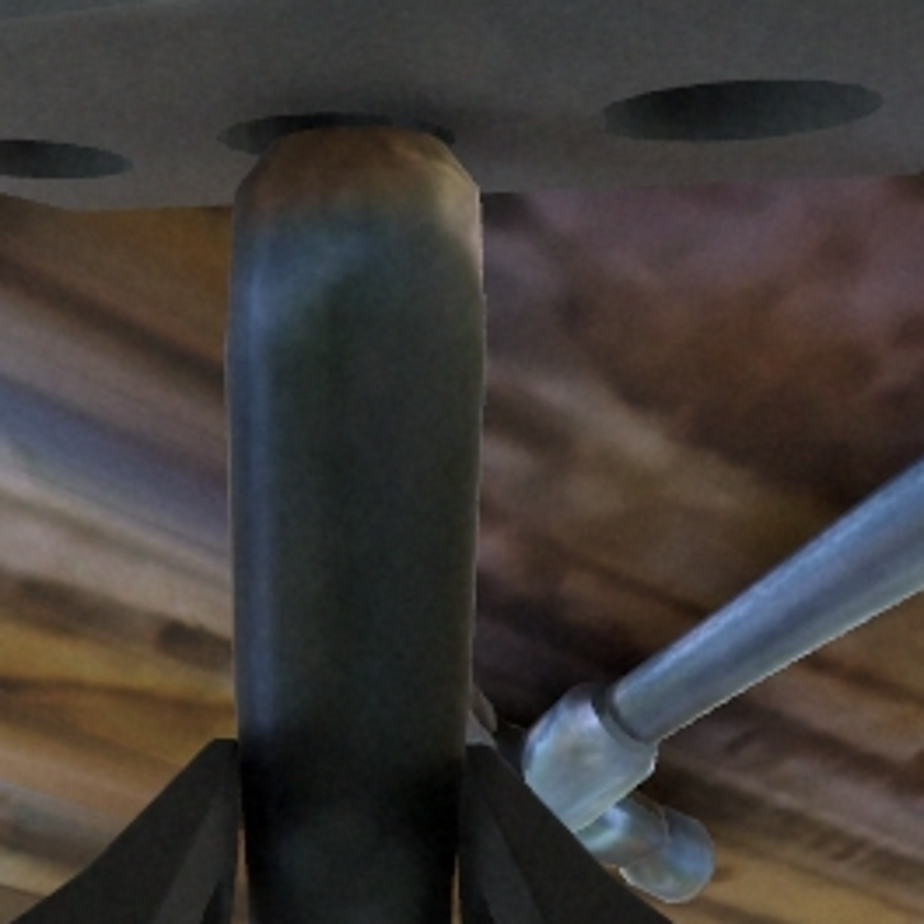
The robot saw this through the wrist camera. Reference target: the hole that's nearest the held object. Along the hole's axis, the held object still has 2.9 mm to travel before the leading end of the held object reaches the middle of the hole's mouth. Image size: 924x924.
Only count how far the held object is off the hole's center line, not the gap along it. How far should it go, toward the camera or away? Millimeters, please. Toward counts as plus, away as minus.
-10 mm
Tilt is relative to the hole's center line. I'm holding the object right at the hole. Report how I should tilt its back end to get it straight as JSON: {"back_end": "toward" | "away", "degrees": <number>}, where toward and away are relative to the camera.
{"back_end": "away", "degrees": 2}
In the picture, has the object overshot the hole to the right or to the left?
It has overshot to the right.
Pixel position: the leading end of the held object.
(356, 147)
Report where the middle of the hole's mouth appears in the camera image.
(336, 140)
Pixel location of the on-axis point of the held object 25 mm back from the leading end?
(354, 381)
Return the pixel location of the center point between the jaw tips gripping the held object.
(350, 784)
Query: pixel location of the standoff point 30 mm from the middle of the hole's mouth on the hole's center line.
(333, 398)
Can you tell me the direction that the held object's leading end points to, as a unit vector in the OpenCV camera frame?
[0.01, -1.00, -0.08]
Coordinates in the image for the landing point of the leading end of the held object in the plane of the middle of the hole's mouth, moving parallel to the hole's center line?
(356, 119)
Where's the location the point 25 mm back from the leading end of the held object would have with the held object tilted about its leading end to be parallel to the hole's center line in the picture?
(353, 381)
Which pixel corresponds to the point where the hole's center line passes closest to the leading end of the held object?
(335, 165)
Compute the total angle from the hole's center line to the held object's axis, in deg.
2
